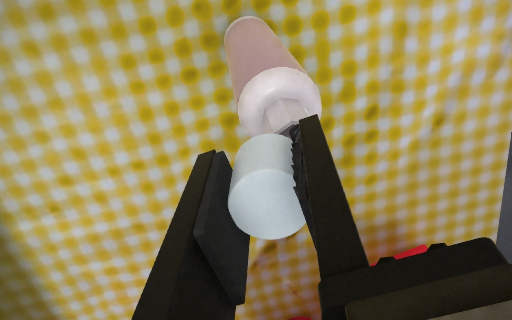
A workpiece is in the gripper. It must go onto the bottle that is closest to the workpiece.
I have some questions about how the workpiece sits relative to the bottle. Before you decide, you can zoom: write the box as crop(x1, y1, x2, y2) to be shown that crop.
crop(190, 90, 360, 260)
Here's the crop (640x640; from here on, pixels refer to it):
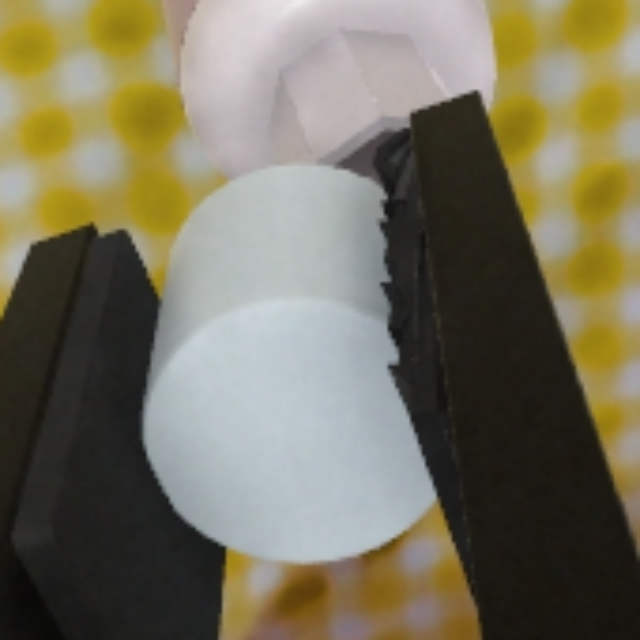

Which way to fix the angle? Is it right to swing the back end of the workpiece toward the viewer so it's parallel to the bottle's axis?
No

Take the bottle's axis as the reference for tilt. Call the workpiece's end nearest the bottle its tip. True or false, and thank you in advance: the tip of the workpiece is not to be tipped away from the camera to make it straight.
True

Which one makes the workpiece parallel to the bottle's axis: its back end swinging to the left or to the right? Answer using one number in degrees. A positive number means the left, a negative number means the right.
-8

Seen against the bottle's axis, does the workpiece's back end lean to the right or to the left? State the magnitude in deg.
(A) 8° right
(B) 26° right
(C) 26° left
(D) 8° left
D

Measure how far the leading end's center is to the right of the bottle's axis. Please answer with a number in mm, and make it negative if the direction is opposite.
-11.8

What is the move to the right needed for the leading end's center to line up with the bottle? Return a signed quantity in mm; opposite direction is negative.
11.8
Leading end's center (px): (301, 286)
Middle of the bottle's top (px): (400, 204)
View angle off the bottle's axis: 32°
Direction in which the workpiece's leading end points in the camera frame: [0.03, -0.47, 0.88]
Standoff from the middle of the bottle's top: 9.9 mm
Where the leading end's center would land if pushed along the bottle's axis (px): (285, 234)
